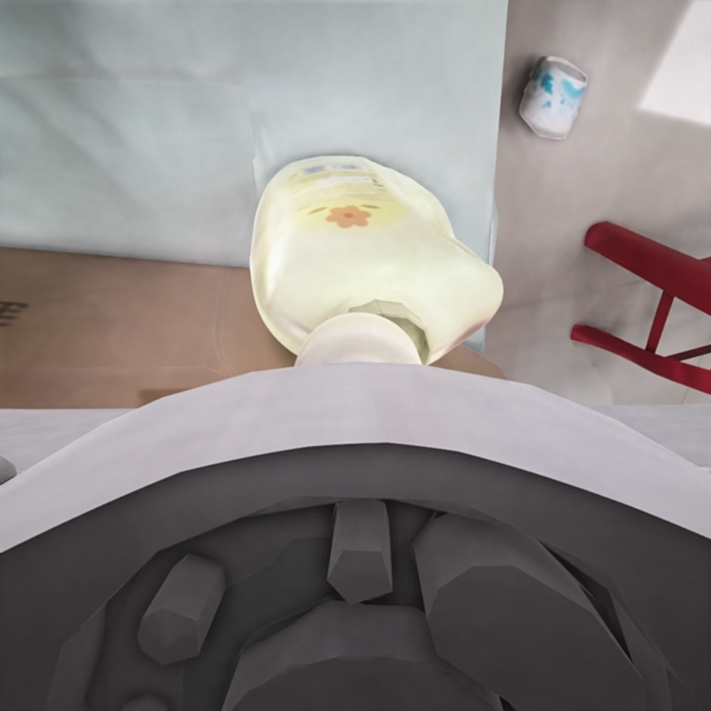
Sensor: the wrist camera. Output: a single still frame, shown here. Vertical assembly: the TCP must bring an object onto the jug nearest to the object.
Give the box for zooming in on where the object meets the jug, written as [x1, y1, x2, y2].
[230, 230, 540, 540]
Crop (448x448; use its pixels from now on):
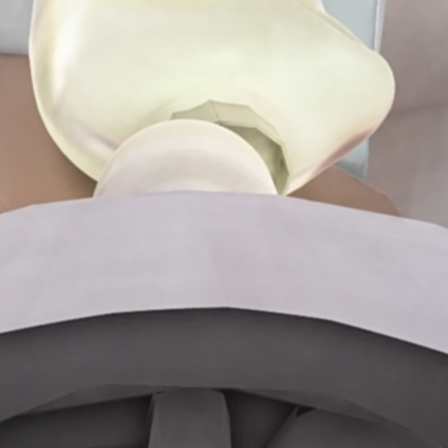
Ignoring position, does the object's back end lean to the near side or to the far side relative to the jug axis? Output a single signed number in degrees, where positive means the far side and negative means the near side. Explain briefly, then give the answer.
Leading end at [185, 206]
10 mm back along its center line: [185, 216]
If it were straight, that would be at [190, 225]
The difference has a component of 9.1 px to the near side
At about 2.49 px/mm, that's 9.1 / 2.49 = 3.7 mm
Its back end leans asin(3.7 / 10) = 22° that way, so its leading end points to the far side
Final answer: -22
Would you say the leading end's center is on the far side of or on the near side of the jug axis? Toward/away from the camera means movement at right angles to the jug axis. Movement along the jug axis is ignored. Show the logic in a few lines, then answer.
Leading end at [185, 206], jug at [221, 184]
Gap along the axis ≈ 14.5 mm
Pushed straight on, it lands at [178, 180]
Its miss has a component of 17.4 px to the near side
Scale that way ≈ 2.32 px/mm
Offset = 17.4 / 2.32 = 7.5 mm
Final answer: Near side
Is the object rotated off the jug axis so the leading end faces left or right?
Right
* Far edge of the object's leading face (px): [210, 284]
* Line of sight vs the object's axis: 18°
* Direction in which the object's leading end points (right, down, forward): [0.01, -0.27, 0.96]
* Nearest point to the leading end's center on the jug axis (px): [231, 209]
